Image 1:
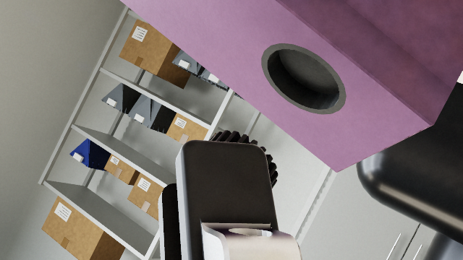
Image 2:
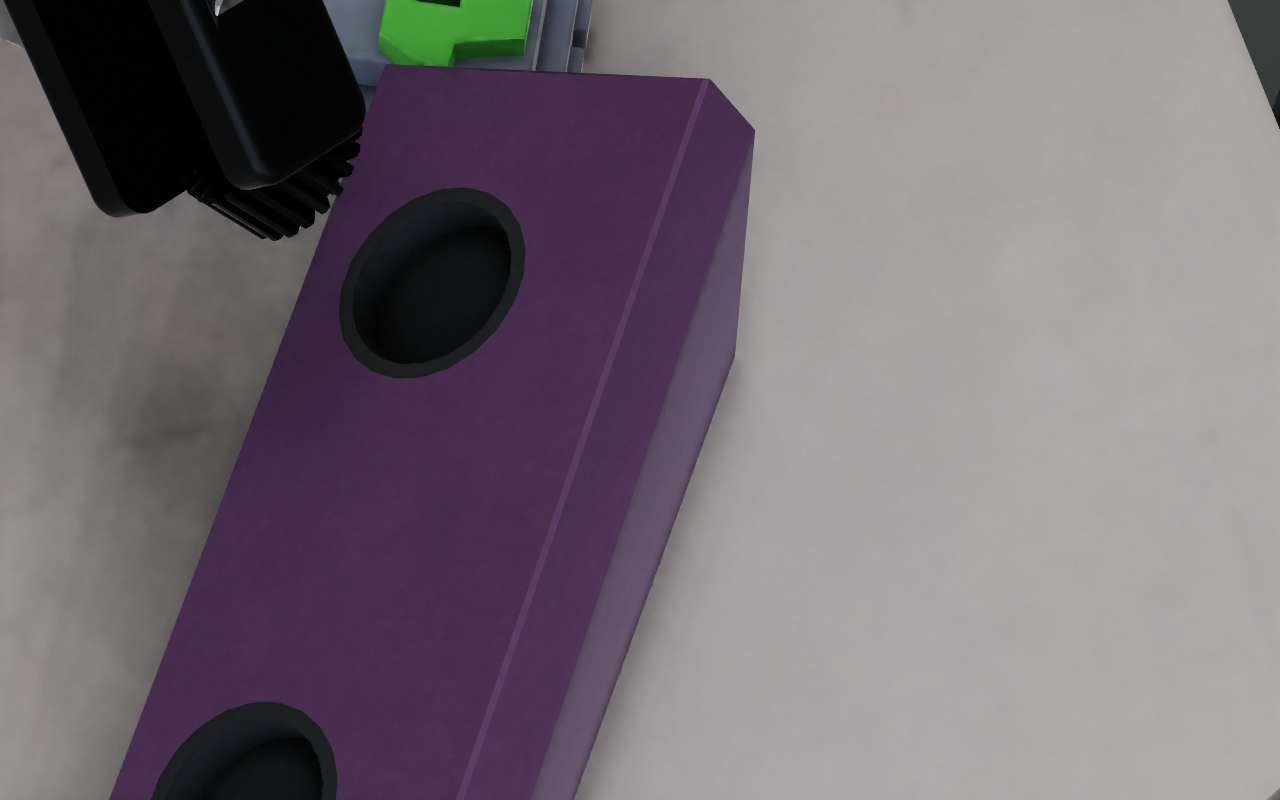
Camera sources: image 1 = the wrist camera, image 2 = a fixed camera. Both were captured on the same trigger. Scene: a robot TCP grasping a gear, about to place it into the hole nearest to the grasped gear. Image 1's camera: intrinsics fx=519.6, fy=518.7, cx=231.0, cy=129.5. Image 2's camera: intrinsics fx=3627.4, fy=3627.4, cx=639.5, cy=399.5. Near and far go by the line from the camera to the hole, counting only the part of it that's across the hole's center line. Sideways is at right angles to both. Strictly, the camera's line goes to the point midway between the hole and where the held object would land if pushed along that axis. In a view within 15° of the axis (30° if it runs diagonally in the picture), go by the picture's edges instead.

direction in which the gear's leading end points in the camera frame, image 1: [0.50, -0.61, 0.62]
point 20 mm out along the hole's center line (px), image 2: [354, 211]
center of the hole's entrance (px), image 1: [302, 80]
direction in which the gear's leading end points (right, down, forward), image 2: [0.64, 0.40, 0.65]
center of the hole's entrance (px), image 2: [431, 282]
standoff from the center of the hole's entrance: 32.6 mm
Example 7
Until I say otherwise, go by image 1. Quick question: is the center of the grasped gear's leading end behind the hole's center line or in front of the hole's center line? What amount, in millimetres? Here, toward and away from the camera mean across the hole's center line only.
behind, 0.1 mm
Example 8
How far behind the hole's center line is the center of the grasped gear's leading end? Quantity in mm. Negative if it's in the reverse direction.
0.1
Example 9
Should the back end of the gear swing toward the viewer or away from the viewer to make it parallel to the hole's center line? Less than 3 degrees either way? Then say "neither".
away
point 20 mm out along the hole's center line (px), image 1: [267, 127]
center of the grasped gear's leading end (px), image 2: [303, 166]
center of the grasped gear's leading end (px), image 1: [243, 160]
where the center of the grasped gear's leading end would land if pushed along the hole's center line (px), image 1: [301, 80]
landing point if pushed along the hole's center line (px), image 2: [431, 283]
